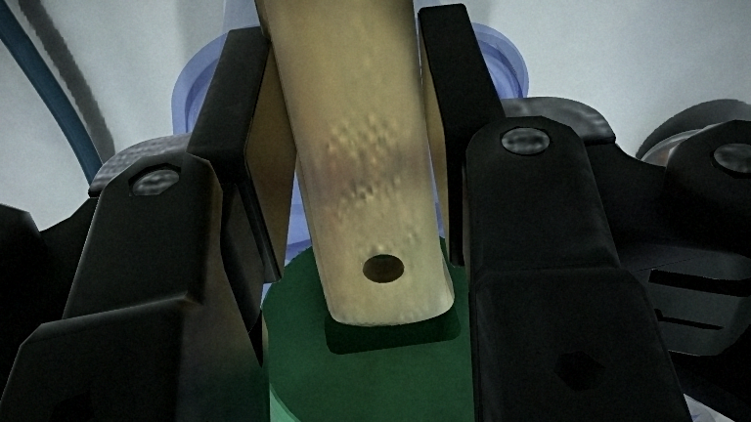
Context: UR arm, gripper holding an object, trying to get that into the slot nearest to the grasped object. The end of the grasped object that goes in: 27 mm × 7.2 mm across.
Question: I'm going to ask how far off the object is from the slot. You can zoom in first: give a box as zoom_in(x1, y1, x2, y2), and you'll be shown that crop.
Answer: zoom_in(160, 0, 570, 410)
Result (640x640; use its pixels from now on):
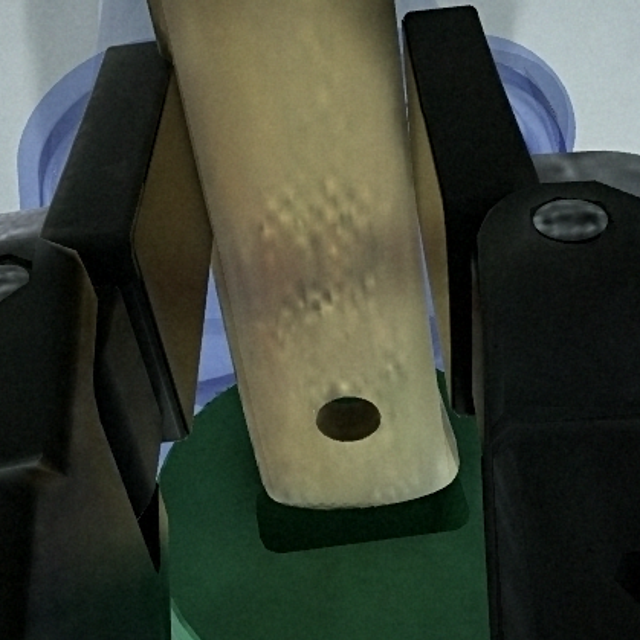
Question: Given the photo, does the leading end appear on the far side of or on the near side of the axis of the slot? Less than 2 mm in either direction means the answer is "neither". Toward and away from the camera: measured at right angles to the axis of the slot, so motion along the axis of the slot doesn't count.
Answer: neither
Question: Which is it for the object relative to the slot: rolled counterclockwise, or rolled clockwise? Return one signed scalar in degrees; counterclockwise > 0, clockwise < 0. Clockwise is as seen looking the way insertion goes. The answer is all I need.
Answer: -8
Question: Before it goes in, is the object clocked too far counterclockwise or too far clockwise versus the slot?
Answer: clockwise
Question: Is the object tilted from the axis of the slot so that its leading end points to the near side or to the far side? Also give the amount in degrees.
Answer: 5 degrees to the near side
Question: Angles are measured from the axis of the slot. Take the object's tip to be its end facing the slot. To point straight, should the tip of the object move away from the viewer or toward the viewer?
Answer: away
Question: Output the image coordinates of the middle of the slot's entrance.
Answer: (363, 509)
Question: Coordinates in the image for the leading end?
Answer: (365, 493)
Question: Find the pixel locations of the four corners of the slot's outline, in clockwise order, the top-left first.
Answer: (252, 490), (455, 466), (475, 527), (262, 555)
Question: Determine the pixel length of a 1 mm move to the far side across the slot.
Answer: 5.9
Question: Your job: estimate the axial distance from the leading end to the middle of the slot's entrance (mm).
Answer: 3.3
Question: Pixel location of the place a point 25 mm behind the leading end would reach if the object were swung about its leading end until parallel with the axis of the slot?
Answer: (383, 381)
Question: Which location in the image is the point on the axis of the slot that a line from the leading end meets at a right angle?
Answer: (365, 496)
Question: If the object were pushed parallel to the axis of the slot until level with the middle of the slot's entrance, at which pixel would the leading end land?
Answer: (363, 506)
